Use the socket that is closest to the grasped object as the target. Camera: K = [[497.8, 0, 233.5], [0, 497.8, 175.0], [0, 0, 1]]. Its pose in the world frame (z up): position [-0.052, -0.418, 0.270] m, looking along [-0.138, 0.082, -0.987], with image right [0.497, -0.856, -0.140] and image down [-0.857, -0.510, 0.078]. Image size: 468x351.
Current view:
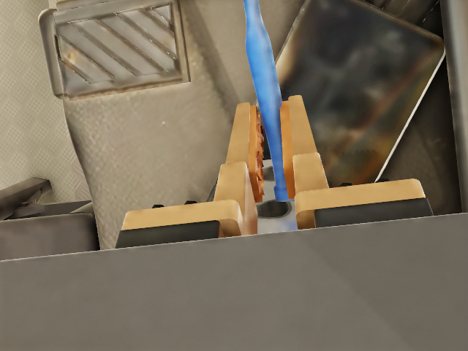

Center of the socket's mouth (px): [272, 208]
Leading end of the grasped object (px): [286, 201]
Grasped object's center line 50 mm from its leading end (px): [266, 93]
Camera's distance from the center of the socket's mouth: 19.9 cm
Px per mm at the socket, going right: 2.5
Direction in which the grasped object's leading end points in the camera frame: [0.20, 0.72, 0.66]
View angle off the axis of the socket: 49°
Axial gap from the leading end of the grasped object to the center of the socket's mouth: 4.8 mm
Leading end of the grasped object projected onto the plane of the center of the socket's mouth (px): [288, 210]
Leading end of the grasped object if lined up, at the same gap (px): [270, 199]
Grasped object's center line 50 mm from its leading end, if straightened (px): [267, 86]

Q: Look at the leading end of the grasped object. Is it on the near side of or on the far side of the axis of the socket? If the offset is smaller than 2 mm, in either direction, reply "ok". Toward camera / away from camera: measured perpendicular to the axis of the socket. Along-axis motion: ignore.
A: Near side

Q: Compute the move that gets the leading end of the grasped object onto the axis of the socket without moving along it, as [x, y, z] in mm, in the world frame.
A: [-3.0, 5.6, -1.6]

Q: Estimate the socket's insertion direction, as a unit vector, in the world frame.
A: [-0.66, -0.51, -0.56]

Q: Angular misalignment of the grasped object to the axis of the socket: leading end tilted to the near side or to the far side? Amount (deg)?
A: Far side, 5°

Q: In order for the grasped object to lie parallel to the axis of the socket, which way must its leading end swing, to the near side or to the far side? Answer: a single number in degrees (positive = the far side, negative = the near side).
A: -5
